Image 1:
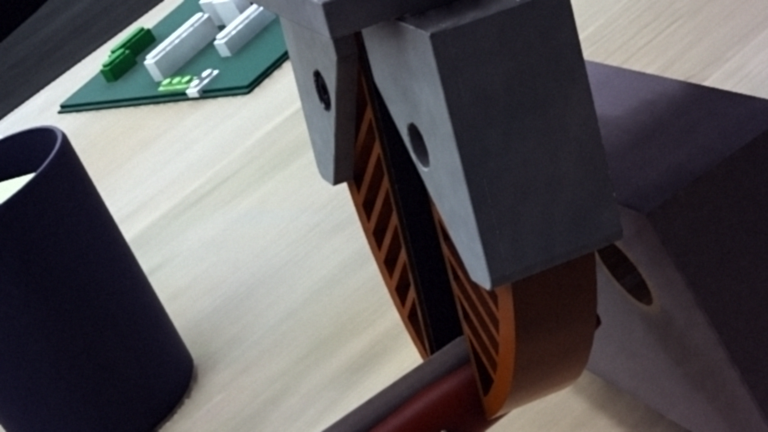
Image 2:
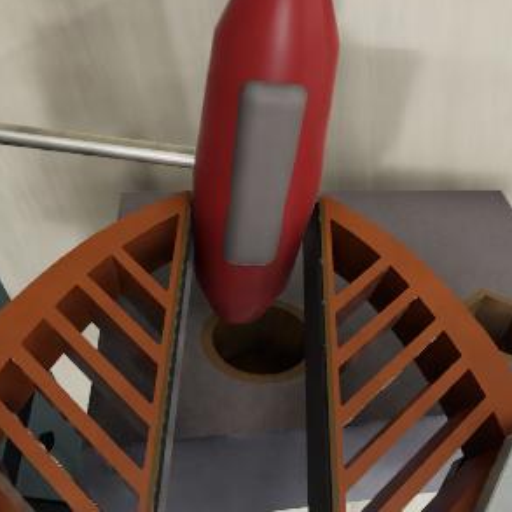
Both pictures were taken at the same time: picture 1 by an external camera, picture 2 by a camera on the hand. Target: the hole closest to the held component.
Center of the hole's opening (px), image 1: (622, 269)
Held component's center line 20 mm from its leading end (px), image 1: (516, 355)
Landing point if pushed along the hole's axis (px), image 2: (233, 340)
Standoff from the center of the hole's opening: 11.9 mm
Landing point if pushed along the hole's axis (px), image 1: (634, 274)
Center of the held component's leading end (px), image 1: (590, 304)
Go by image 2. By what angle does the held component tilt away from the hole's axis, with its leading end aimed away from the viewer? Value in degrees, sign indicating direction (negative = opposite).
0
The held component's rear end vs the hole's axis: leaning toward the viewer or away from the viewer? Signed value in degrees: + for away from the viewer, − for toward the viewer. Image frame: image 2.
0
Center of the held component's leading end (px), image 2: (237, 309)
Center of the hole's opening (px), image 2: (262, 337)
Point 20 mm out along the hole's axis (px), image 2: (270, 284)
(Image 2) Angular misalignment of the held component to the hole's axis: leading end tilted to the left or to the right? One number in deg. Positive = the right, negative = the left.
-1
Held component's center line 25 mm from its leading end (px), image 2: (248, 235)
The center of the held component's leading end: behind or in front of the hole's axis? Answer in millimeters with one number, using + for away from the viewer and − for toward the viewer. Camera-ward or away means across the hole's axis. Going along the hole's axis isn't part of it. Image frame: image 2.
-1.7
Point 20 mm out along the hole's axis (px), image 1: (550, 319)
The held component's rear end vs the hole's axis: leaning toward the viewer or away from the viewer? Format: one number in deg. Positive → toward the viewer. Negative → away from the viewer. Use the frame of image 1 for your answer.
-1
